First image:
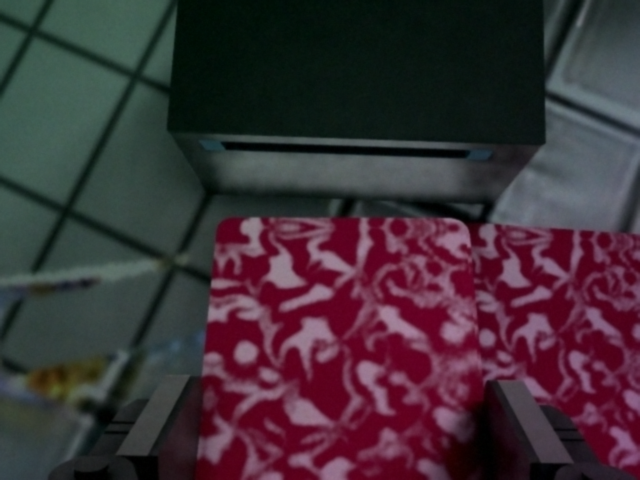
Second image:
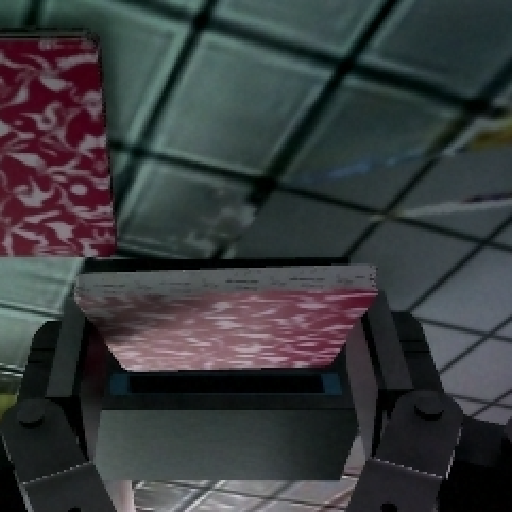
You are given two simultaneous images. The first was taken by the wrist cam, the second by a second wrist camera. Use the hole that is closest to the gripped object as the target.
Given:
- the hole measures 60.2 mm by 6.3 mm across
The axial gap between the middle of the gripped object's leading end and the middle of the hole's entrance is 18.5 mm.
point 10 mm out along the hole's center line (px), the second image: (225, 368)

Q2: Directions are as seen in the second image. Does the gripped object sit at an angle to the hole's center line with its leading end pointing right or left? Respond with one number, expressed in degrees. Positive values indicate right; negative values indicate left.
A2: 0.5

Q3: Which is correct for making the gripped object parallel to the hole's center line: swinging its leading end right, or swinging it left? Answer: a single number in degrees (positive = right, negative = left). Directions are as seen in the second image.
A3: -0.5
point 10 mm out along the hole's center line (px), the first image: (343, 189)

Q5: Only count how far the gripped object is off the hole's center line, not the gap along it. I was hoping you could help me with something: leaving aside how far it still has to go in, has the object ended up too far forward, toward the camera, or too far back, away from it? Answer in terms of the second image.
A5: forward

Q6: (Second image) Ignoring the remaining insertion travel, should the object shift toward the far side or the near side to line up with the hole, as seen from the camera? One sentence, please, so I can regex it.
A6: It should shift toward the far side.

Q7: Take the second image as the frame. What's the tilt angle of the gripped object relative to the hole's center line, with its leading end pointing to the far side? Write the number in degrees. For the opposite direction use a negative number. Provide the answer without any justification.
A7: 19.1

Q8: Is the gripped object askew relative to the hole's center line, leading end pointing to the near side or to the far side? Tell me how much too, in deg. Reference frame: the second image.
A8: far side, 19.1 degrees
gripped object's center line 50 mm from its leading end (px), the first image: (341, 432)
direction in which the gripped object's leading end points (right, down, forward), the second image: [0.07, 0.19, 0.98]
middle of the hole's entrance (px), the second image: (224, 383)
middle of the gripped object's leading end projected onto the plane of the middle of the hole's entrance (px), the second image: (224, 390)
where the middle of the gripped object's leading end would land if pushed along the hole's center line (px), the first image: (345, 147)

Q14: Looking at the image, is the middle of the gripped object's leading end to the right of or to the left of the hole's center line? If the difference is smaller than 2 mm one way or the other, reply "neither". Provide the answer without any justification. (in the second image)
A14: neither
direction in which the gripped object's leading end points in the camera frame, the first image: [0.02, -0.86, 0.51]
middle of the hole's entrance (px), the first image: (345, 150)
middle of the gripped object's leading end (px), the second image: (225, 361)
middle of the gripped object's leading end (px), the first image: (343, 222)
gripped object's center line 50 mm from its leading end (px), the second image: (225, 324)

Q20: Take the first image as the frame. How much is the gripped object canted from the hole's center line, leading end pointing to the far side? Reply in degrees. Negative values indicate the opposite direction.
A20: 19.0

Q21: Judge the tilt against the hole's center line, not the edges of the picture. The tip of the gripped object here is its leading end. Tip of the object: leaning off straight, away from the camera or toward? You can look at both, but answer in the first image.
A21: Away

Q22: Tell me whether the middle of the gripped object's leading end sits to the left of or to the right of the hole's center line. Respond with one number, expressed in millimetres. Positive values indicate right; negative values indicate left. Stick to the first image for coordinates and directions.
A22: 0.2
